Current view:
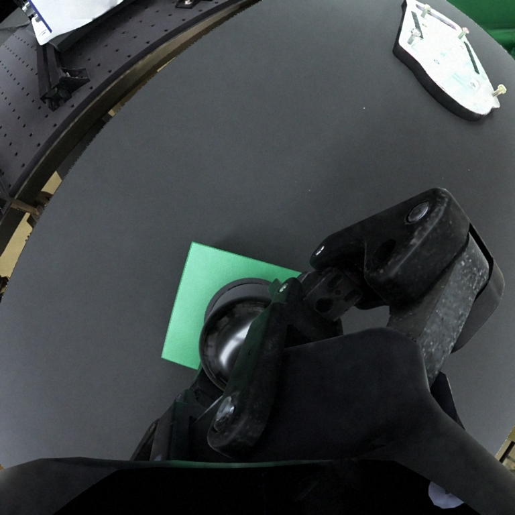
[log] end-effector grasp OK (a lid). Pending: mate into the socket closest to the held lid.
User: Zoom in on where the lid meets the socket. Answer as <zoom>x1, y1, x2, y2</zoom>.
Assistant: <zoom>170, 230, 350, 410</zoom>
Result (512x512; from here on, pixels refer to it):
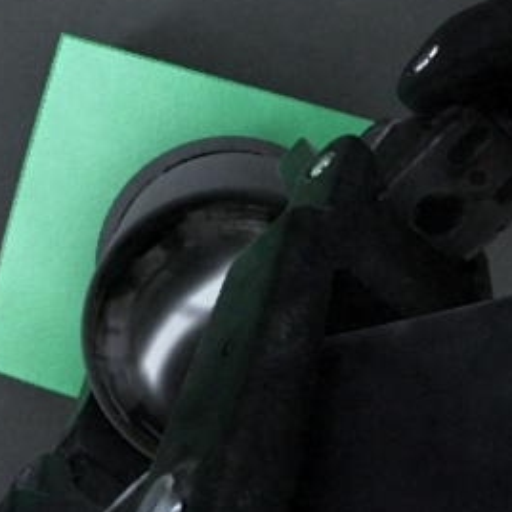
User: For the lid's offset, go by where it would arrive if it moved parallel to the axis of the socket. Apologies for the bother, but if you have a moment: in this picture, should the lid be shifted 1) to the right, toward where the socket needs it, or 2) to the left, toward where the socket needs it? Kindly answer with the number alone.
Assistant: 2
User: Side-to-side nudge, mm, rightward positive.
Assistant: -0.9 mm
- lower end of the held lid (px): [234, 275]
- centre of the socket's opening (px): [230, 271]
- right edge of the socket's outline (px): [351, 269]
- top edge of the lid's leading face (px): [235, 152]
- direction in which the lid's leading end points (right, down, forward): [-0.02, -0.05, 1.00]
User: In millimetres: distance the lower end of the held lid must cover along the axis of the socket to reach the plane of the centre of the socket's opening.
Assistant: Hard to tell when looking along the axis: about 0 to 13 mm. A look from the side would settle it.
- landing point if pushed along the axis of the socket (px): [234, 271]
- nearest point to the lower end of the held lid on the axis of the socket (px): [230, 275]
